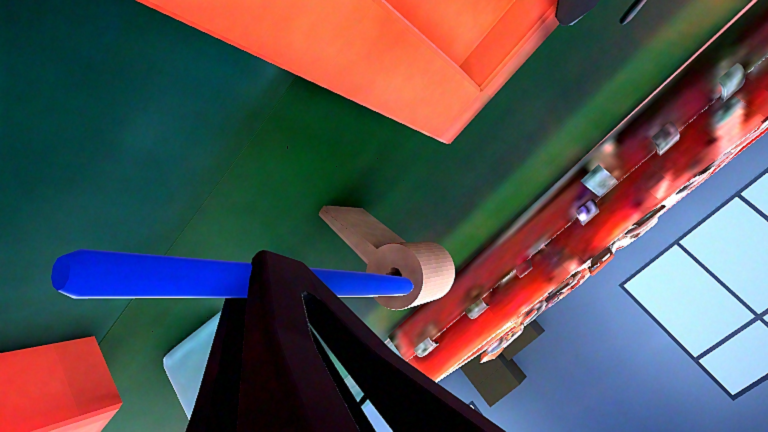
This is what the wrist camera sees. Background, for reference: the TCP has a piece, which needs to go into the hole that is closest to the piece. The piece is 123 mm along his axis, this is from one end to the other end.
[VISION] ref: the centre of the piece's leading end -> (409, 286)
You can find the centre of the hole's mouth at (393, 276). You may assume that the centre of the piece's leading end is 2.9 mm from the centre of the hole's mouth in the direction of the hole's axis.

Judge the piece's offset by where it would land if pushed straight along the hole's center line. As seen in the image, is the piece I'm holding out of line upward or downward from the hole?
downward

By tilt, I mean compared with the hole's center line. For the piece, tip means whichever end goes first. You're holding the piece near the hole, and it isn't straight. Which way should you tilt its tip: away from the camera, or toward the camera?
toward

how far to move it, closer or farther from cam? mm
farther, 8.0 mm

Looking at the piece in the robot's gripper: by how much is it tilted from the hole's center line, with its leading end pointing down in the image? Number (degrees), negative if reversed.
6

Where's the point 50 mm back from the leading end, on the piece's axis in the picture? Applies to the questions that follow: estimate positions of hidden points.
(334, 283)

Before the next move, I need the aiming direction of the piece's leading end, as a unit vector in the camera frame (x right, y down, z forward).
[0.49, 0.15, 0.86]

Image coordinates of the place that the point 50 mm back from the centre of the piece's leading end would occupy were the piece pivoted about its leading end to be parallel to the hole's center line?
(330, 304)

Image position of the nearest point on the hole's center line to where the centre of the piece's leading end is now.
(390, 277)

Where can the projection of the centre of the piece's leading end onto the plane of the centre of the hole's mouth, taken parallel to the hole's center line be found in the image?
(413, 285)
